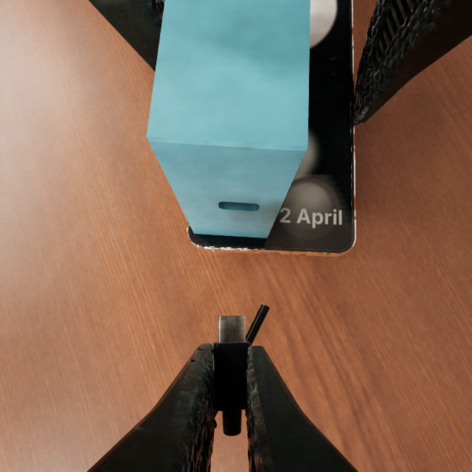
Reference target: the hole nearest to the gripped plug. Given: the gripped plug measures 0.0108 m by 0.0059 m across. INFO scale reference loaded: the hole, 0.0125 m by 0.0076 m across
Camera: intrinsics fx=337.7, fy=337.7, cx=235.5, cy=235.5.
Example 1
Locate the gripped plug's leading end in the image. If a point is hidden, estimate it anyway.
(231,315)

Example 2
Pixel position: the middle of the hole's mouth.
(238,206)

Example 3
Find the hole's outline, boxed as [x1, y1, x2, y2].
[218, 201, 259, 211]

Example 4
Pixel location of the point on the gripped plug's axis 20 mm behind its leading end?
(231,388)

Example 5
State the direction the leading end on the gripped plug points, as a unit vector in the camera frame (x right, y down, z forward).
[-0.01, -0.98, 0.21]

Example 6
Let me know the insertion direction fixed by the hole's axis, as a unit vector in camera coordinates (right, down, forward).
[0.06, -0.97, 0.23]

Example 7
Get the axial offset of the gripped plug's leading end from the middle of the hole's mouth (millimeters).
32.4

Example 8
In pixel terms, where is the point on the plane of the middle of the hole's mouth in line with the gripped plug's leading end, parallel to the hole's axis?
(238,210)

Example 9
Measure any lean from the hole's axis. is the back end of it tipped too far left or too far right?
right

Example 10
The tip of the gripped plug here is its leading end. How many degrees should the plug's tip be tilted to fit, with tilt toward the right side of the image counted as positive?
4°

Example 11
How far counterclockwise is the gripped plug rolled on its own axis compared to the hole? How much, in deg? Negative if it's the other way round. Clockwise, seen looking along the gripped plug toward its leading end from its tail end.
-9

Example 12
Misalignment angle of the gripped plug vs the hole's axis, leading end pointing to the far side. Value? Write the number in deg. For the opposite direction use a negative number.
-1

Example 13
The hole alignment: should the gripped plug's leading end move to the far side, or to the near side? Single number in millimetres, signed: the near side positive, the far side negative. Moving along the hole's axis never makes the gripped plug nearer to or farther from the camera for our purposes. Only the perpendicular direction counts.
4.4

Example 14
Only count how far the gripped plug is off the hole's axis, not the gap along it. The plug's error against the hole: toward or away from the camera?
Away

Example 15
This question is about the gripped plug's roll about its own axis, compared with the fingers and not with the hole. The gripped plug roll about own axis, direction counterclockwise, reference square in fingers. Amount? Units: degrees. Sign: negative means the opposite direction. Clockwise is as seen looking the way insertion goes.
-10
